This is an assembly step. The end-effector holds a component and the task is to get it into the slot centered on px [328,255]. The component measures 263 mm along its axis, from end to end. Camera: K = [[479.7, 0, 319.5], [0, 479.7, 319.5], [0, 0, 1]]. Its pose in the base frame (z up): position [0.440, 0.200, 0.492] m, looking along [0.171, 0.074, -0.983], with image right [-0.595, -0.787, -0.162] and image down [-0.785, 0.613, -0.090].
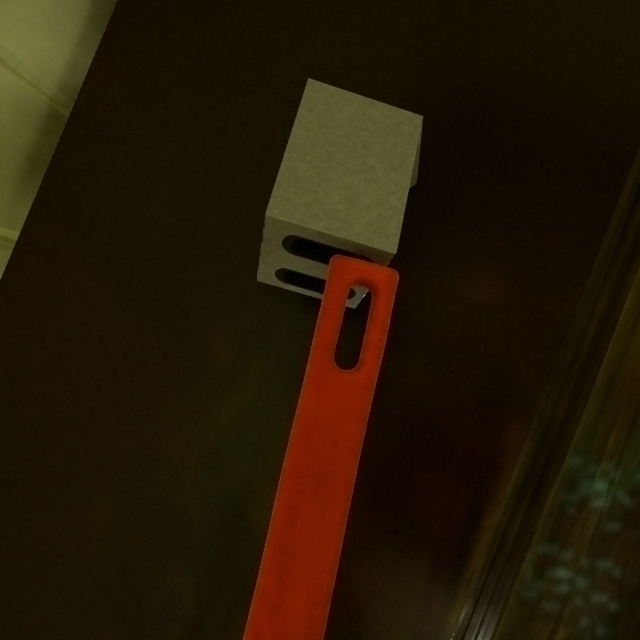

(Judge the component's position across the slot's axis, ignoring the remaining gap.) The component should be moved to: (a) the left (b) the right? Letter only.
a
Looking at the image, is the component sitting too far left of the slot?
No
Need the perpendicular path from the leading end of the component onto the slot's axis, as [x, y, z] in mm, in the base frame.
[8.4, 10.1, -5.8]
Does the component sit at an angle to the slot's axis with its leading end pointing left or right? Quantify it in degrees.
Left, 1 degree
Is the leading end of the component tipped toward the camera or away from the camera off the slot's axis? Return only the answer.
Toward
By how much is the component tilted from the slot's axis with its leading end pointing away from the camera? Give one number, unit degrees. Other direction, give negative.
-7
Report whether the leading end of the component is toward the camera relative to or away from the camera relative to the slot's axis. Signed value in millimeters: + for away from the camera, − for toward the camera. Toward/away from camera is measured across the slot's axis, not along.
-8.1
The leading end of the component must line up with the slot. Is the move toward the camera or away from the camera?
Away
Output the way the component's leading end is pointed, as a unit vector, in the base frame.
[0.65, -0.74, -0.18]
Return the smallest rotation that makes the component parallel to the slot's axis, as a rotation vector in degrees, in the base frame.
[6, 5, 1]
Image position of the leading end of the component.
(366, 262)
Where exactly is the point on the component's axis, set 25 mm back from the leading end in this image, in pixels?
(349, 341)
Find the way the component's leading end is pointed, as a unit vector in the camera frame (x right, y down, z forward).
[0.22, -0.95, 0.23]
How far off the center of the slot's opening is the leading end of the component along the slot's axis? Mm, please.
3.6 mm
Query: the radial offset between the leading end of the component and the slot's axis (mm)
14.4 mm
